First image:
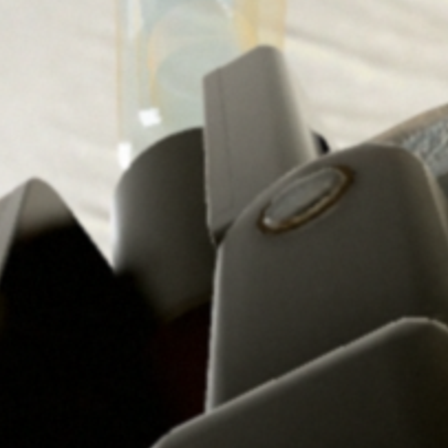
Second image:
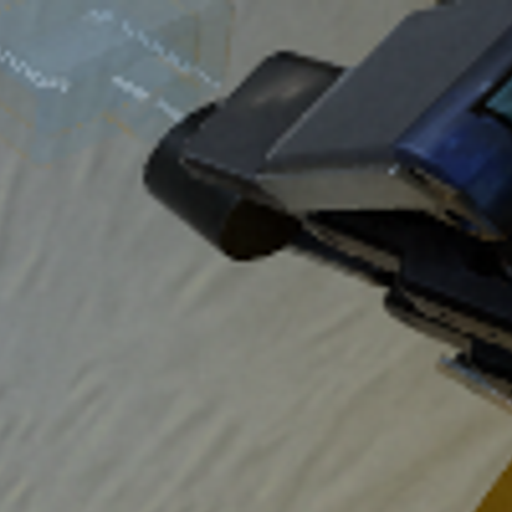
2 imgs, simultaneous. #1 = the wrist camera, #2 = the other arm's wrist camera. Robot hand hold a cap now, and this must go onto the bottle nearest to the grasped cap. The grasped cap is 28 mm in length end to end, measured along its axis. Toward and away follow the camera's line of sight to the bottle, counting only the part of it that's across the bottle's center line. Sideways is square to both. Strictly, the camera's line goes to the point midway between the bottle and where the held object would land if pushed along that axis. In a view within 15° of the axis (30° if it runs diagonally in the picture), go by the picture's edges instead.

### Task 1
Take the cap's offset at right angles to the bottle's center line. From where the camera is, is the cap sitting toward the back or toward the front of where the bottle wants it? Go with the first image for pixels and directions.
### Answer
back

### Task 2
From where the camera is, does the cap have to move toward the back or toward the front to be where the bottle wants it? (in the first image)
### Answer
front

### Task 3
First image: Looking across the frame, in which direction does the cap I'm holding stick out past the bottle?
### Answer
To the left.
